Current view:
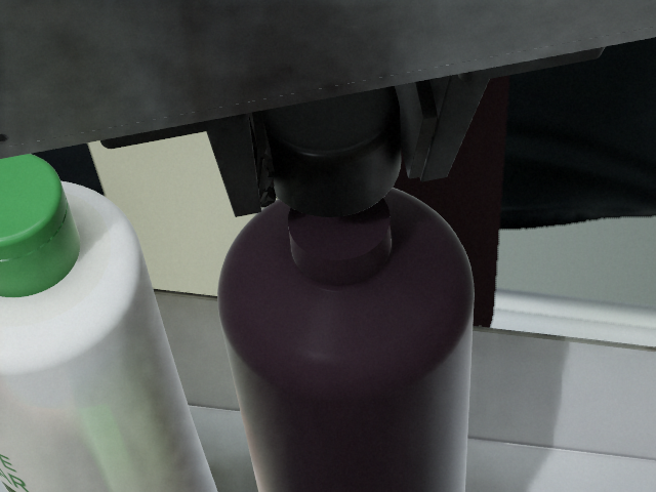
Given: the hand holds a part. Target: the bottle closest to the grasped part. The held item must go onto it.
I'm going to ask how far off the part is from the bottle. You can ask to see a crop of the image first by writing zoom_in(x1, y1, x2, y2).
zoom_in(190, 30, 440, 280)
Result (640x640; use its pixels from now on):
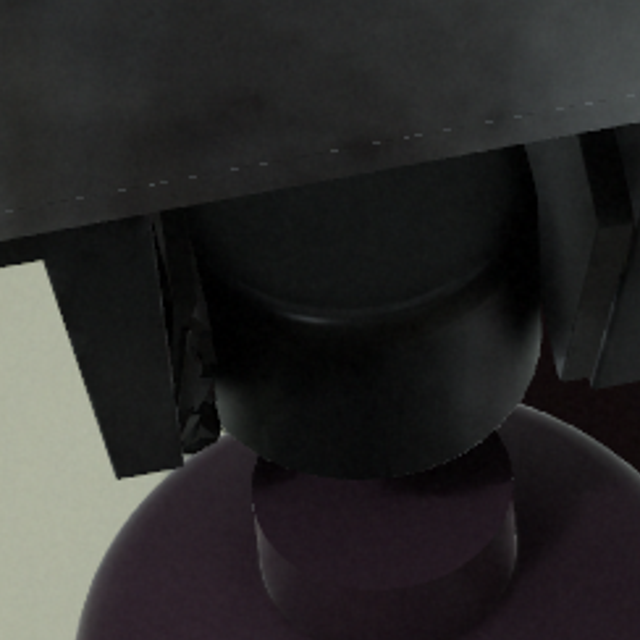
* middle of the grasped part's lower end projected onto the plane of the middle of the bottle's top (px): [374, 440]
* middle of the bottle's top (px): [382, 483]
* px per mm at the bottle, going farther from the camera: 8.0
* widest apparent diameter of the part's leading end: 352 px
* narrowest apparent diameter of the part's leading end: 279 px
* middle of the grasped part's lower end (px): [364, 338]
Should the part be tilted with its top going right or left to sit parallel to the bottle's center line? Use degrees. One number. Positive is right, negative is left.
0
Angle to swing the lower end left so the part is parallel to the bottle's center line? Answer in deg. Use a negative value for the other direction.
0
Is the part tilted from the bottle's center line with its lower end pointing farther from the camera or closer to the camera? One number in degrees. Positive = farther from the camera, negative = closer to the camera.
+2
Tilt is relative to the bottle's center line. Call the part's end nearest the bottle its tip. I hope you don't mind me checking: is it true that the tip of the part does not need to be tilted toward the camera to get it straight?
No
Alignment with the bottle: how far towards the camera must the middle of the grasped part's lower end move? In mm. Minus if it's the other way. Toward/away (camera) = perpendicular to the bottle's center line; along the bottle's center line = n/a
+5.5
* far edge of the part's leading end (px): [352, 202]
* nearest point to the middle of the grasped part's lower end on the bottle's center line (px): [372, 382]
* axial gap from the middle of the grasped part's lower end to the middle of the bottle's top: 16.0 mm
